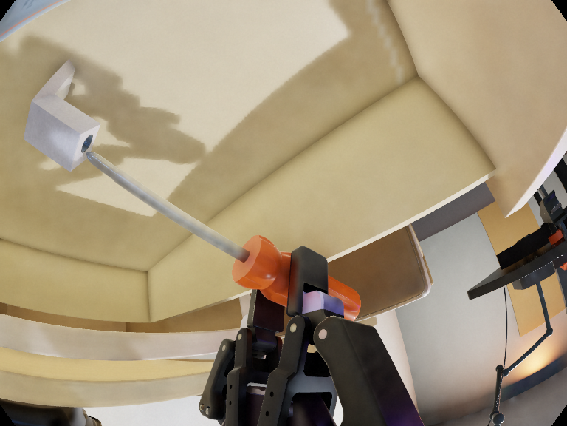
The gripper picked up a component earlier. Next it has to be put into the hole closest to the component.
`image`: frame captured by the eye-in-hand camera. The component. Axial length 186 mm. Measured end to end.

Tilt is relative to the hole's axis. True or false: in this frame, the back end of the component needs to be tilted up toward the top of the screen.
True

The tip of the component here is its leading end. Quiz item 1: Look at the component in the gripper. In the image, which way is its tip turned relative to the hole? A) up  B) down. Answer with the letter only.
A

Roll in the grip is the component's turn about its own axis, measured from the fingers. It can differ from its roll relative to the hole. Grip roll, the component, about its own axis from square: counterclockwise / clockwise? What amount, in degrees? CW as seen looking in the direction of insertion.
Hard to tell from this view: probably between 53° clockwise and 14° clockwise. I'd look again from closer, or from another side.

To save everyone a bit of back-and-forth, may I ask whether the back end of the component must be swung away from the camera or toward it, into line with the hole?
Away

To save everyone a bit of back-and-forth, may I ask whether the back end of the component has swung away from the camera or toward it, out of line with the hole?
Toward

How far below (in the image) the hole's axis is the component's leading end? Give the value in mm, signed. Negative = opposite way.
+4

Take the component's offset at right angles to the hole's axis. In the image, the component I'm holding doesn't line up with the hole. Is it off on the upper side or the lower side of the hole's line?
lower

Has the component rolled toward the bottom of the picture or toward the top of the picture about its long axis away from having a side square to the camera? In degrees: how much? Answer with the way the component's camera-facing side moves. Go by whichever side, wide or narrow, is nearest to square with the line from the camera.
Hard to tell from this view: somewhere between 11° down and 51° down. I'd look again from closer, or from another side.

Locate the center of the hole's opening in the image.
(87, 143)

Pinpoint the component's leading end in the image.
(86, 152)

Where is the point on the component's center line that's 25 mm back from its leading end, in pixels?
(123, 179)

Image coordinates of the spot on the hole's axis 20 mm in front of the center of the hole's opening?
(117, 162)

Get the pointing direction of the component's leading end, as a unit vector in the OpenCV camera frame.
[-0.76, -0.52, -0.39]

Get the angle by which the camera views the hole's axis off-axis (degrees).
68

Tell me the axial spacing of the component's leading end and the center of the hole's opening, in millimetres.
2

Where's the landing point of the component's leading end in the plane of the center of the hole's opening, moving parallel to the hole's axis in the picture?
(84, 151)

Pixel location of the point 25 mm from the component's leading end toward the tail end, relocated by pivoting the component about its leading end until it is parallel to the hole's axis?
(125, 176)
